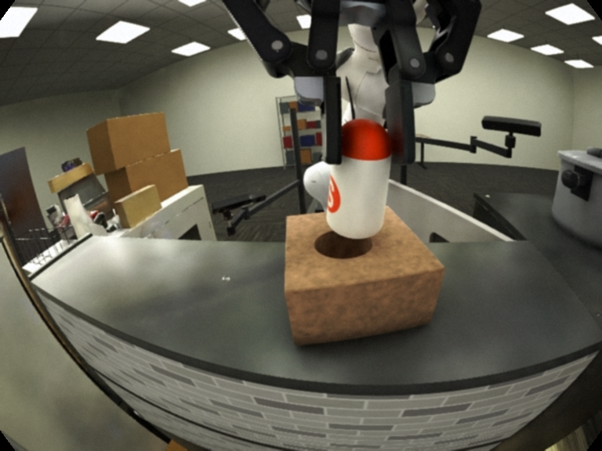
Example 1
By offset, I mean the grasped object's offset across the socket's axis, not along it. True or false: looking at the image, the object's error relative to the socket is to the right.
True
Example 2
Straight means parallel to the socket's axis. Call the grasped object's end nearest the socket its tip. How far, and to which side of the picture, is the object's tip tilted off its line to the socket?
6° to the left
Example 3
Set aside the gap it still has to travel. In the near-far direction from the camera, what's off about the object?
It's too far from the camera.
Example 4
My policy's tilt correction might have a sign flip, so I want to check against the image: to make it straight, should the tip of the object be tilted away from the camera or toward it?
The tip should be tilted toward the camera.
